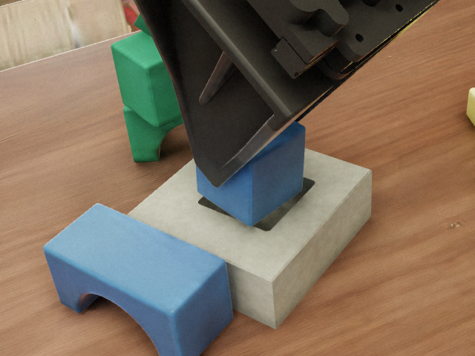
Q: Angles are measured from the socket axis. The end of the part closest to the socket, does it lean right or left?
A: It leans left.
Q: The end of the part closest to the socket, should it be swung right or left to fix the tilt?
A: It should be swung right.
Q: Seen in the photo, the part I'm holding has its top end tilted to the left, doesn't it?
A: No
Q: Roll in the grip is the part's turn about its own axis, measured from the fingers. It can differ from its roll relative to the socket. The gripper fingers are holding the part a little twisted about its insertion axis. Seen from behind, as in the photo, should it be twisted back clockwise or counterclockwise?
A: Counterclockwise
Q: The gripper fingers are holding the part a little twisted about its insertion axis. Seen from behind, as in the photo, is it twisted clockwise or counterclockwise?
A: Clockwise
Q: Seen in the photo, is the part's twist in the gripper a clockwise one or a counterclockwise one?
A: It's a clockwise twist.
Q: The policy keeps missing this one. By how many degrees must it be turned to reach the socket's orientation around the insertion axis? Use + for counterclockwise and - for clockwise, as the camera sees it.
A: 9°
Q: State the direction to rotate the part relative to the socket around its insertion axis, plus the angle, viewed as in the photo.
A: counterclockwise, 9°
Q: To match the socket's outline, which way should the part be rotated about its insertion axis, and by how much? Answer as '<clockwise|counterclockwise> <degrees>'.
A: counterclockwise 9
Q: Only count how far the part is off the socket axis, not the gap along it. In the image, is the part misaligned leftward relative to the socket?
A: Yes
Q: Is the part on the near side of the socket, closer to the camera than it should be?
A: Yes
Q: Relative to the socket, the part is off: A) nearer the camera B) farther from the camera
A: A
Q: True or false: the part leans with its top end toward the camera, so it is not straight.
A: True
